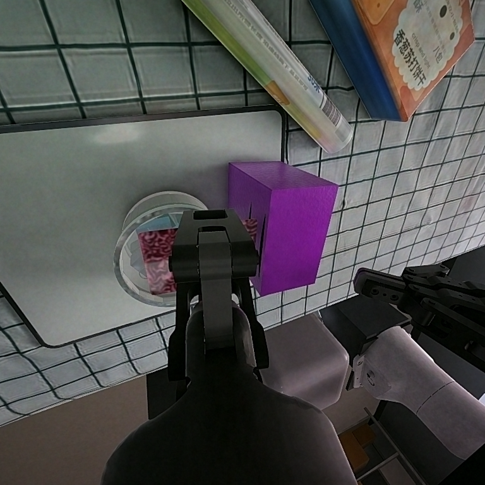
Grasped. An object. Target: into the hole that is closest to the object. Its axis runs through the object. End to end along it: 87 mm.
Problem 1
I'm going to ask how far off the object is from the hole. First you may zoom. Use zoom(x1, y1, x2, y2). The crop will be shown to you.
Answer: zoom(90, 170, 280, 360)
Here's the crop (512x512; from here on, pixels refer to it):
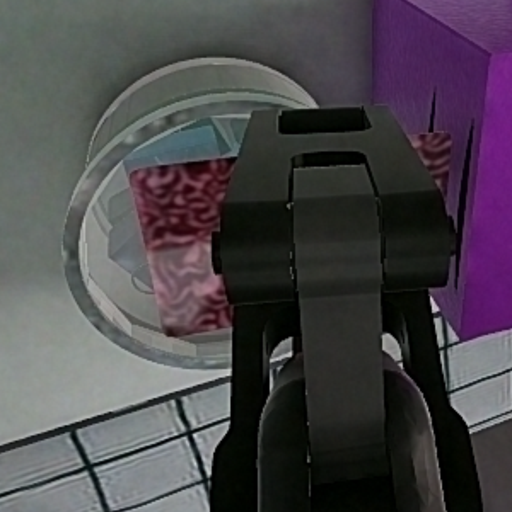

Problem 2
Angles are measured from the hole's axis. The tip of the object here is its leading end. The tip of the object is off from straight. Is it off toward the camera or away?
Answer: toward

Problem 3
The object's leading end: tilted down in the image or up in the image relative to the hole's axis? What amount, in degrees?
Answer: 1° down

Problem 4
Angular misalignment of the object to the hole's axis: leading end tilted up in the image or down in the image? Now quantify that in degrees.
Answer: 1° down
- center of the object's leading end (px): x=446, y=213
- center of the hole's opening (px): x=461, y=210
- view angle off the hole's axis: 66°
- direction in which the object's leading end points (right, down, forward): [0.95, -0.13, 0.27]
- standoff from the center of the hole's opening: 5.0 mm
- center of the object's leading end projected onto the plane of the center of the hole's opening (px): x=461, y=210
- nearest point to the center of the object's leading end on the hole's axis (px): x=446, y=212
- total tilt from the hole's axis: 4°
